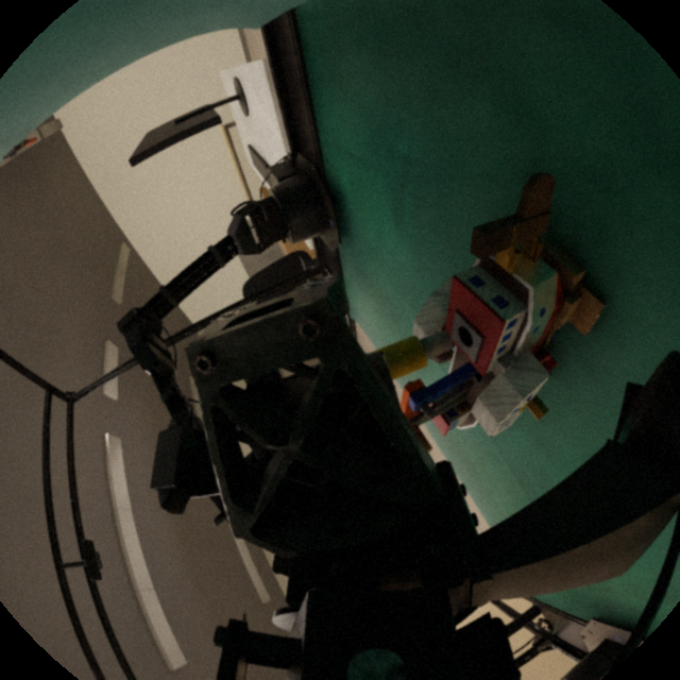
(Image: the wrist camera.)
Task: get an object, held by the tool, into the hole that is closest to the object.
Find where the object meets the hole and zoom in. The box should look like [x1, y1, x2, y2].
[370, 290, 490, 410]
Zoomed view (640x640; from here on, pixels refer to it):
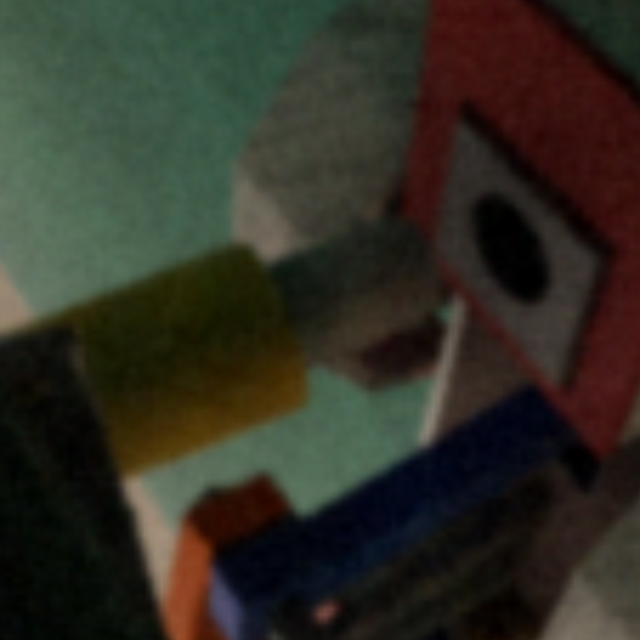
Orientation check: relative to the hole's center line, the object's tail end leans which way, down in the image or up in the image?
Up
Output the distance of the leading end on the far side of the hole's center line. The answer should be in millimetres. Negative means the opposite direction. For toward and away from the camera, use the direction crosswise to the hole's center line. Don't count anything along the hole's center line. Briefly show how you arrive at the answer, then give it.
Leading end at (421, 261), hole at (509, 249)
Gap along the axis ≈ 6.6 mm
Pushed straight in, it lands at (461, 239)
Its miss has a component of 37.8 px away from the camera
Scale that way ≈ 3.89 px/mm
Offset = 37.8 / 3.89 = 9.7 mm
Answer: 9.7
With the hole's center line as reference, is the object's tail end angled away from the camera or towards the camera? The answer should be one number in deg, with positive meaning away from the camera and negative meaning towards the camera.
8
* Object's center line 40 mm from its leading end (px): (128, 381)
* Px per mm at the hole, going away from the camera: 4.1
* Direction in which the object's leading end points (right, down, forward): [0.93, -0.36, -0.02]
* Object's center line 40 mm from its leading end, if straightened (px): (150, 407)
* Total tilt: 10 degrees
